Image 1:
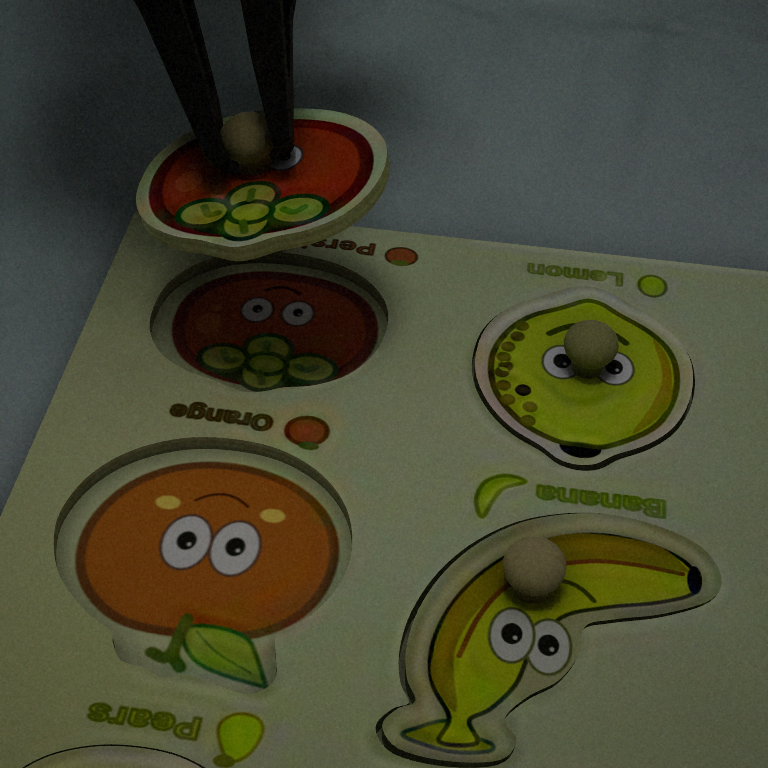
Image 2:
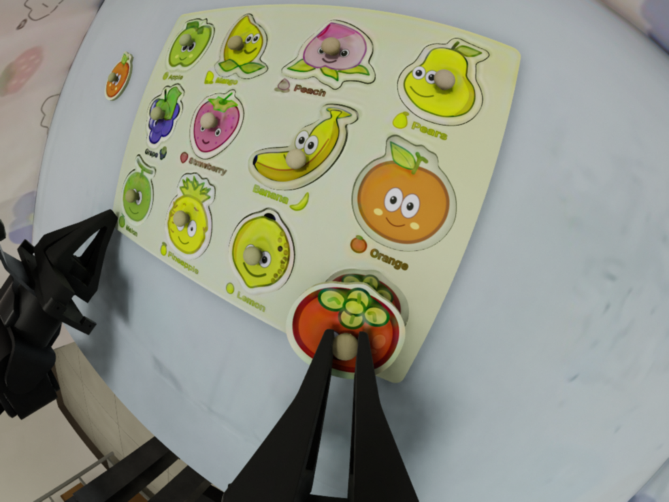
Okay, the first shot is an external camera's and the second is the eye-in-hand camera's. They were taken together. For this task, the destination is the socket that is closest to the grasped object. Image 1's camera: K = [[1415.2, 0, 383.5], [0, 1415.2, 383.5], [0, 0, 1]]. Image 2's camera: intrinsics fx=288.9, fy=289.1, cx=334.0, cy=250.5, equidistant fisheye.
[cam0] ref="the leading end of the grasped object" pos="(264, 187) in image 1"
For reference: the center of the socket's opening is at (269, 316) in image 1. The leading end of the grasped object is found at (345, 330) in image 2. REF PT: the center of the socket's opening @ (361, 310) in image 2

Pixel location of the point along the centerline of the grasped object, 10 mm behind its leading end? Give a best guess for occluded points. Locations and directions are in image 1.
(254, 148)
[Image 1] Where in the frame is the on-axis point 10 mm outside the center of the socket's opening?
(268, 283)
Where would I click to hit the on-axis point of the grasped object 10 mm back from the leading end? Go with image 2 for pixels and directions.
(343, 339)
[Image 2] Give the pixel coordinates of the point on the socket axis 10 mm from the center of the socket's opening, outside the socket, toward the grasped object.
(358, 315)
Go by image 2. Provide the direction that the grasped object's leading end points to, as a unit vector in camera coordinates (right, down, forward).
[0.10, -0.14, 0.99]
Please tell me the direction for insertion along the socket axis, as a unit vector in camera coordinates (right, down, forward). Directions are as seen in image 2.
[0.28, -0.09, 0.96]
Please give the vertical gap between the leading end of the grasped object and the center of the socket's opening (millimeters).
39
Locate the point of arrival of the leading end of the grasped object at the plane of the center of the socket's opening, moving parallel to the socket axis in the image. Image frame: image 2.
(361, 306)
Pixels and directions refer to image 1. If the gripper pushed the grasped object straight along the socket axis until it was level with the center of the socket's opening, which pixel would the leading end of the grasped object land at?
(270, 322)
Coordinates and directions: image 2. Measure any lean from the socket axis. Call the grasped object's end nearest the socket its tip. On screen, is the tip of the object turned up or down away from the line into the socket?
up
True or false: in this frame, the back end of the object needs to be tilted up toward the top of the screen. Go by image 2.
True
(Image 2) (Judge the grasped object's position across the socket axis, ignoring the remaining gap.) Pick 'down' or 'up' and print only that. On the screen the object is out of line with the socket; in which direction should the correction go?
down
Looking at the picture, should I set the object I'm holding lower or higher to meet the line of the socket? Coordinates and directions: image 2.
lower
